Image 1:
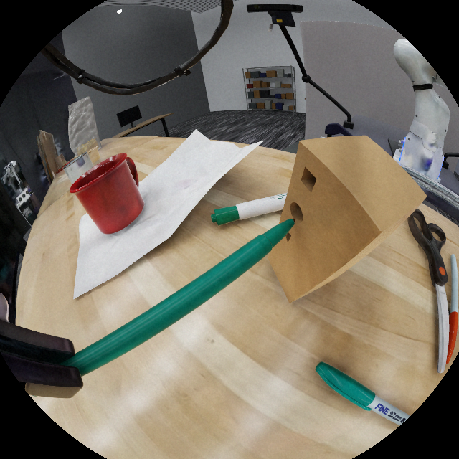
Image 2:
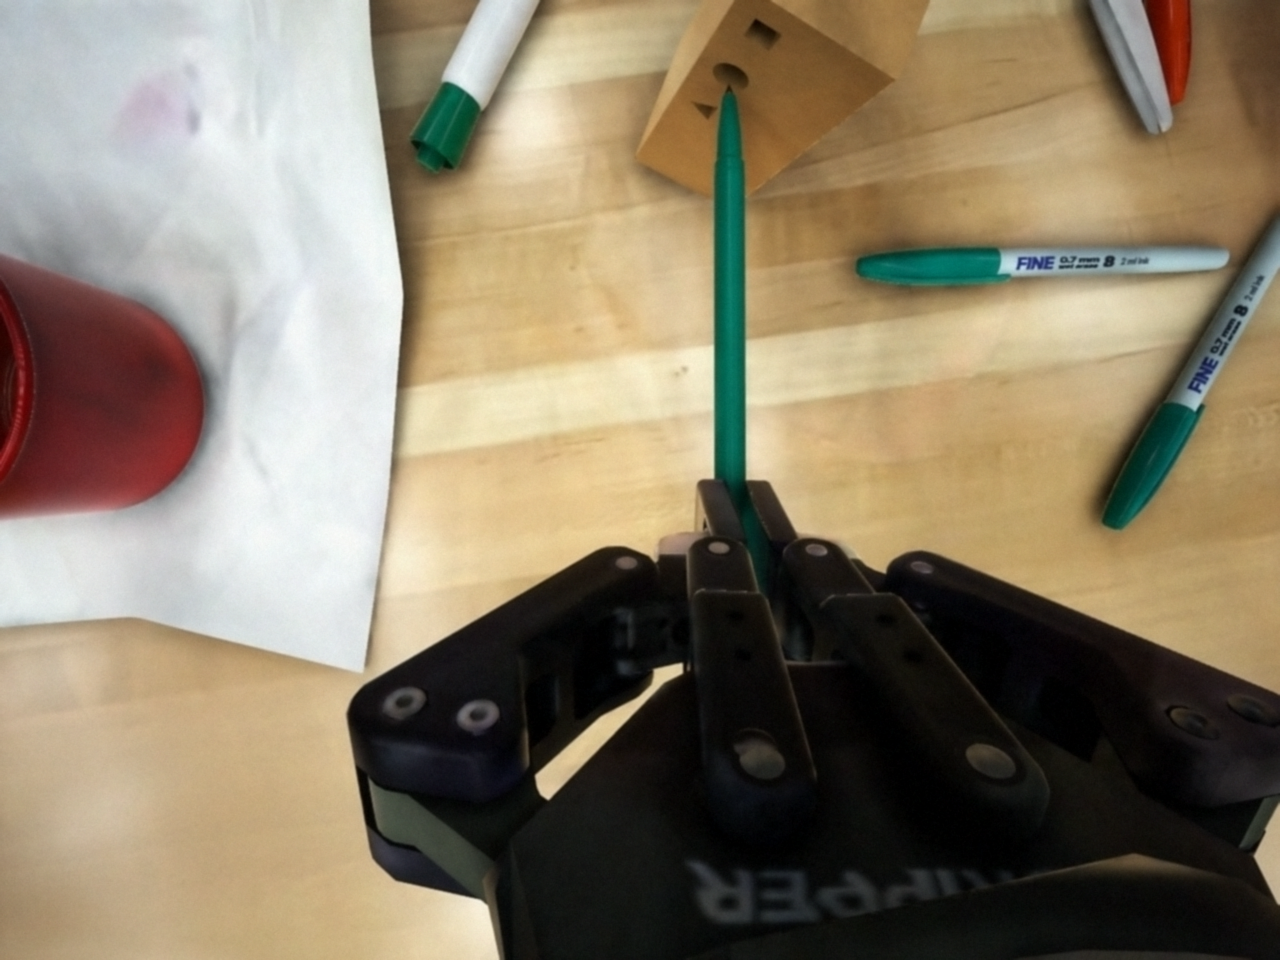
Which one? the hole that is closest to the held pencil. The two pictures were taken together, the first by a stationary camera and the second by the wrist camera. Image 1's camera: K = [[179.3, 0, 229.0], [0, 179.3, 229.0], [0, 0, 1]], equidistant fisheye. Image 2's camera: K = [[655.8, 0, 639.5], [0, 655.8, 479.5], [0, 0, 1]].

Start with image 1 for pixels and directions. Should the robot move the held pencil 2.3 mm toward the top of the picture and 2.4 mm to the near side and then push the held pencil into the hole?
No. Swing the held pencil's tail end 13° toward the top of the picture and 17° to the far side, pivoting on its leading end. Then make that move, and guide it straight in.
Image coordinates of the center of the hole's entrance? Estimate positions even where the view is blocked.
x=296, y=212
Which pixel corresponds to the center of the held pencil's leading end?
x=295, y=218
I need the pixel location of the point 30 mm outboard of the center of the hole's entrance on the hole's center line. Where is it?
x=233, y=234
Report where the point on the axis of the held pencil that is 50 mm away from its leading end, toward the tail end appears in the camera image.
x=205, y=287
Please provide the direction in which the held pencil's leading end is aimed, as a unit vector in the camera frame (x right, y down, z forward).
[0.77, -0.49, 0.42]
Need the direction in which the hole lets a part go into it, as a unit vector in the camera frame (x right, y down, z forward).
[0.94, -0.32, 0.13]
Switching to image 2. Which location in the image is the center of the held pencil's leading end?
x=729, y=84
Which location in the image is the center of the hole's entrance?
x=730, y=76
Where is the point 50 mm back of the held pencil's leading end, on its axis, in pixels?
x=729, y=269
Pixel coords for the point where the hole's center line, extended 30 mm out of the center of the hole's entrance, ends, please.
x=688, y=184
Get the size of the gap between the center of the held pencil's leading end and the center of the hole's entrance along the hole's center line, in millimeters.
0.2 mm
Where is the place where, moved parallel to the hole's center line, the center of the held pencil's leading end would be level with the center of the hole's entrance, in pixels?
x=729, y=84
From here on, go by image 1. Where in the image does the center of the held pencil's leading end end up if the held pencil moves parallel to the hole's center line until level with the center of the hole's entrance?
x=295, y=218
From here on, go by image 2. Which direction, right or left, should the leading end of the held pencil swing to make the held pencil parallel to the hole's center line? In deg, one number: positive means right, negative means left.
21
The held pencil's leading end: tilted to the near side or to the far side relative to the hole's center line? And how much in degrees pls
far side, 5°
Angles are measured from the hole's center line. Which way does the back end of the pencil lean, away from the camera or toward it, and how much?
Toward the camera, 5 degrees.
